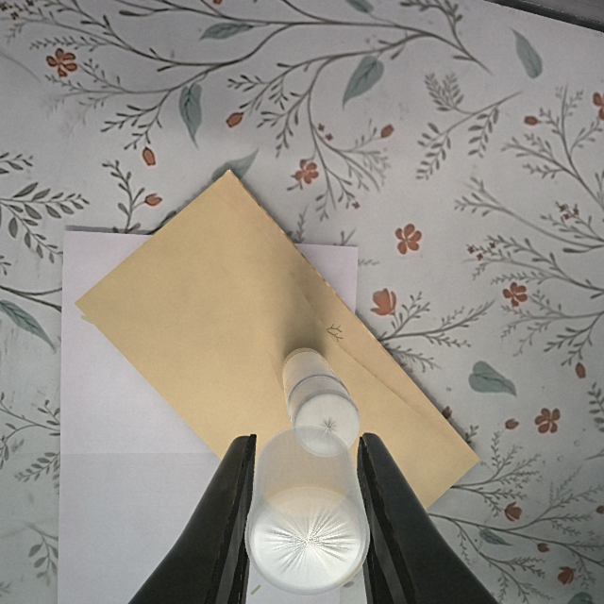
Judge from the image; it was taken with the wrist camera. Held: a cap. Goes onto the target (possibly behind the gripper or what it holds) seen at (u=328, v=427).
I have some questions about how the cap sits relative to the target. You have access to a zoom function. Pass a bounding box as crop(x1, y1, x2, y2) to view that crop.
crop(180, 374, 410, 604)
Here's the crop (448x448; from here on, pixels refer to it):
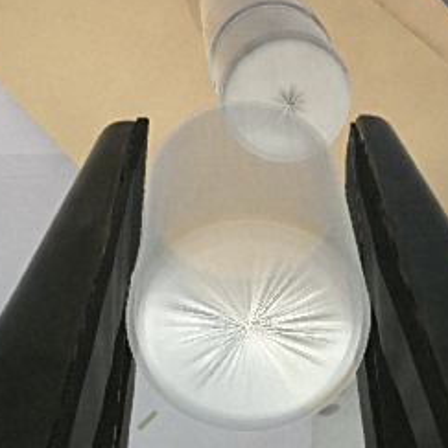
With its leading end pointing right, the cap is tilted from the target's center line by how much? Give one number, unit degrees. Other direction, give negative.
5
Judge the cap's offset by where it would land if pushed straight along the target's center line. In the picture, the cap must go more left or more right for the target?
More right
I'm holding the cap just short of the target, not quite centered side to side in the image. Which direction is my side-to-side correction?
Rightward.
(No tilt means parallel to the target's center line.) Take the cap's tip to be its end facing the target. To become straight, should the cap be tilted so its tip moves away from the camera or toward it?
It should be tilted so its tip moves away from the camera.
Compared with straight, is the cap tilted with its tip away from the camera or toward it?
It's tilted with its tip toward the camera.
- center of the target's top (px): [289, 103]
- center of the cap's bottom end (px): [243, 192]
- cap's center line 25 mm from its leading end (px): [248, 326]
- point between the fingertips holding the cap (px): [244, 160]
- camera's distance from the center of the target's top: 14.3 cm
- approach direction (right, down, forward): [-0.08, -0.04, 1.00]
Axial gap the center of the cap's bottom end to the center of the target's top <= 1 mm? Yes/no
no
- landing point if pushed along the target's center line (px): [228, 112]
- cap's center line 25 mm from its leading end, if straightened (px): [265, 304]
